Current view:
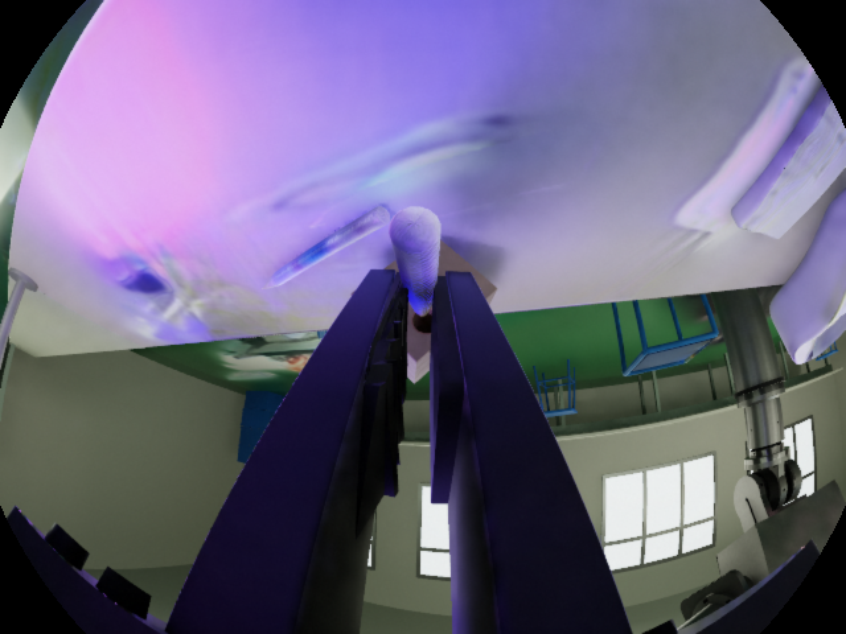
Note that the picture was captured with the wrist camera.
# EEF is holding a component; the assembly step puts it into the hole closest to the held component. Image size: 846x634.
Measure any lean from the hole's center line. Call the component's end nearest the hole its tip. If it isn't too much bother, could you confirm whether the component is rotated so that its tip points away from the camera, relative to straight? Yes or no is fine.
Yes
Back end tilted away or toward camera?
toward
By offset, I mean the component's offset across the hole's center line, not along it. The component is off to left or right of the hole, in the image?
Left
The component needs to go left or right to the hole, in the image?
Right
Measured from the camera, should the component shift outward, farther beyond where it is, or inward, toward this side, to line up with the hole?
Outward
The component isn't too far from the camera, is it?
No, it isn't.
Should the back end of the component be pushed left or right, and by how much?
Right, 2°
